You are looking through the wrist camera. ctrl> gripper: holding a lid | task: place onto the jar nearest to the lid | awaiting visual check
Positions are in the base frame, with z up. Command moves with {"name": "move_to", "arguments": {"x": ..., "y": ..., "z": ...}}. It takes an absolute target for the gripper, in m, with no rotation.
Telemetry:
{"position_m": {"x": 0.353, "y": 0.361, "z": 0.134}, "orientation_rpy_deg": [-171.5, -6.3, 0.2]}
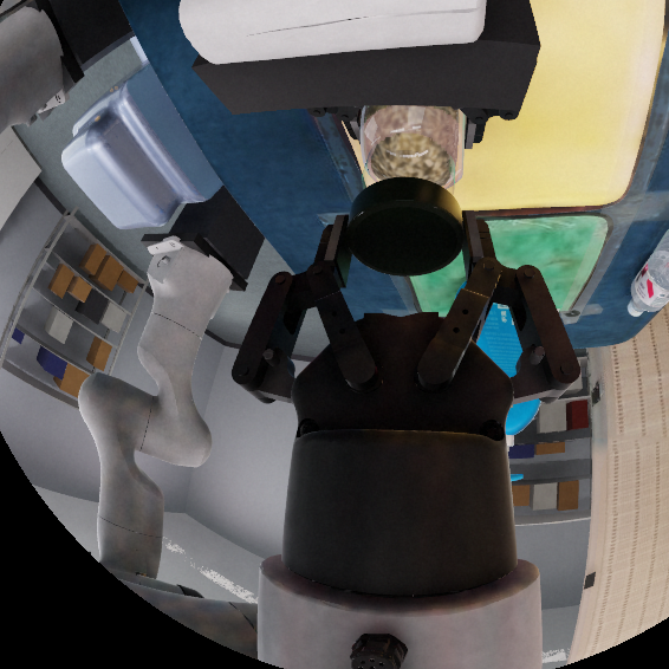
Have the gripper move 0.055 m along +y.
{"name": "move_to", "arguments": {"x": 0.353, "y": 0.416, "z": 0.134}}
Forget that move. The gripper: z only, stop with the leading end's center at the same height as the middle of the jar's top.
{"name": "move_to", "arguments": {"x": 0.353, "y": 0.361, "z": 0.096}}
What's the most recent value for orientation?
[-171.5, -6.3, 0.2]
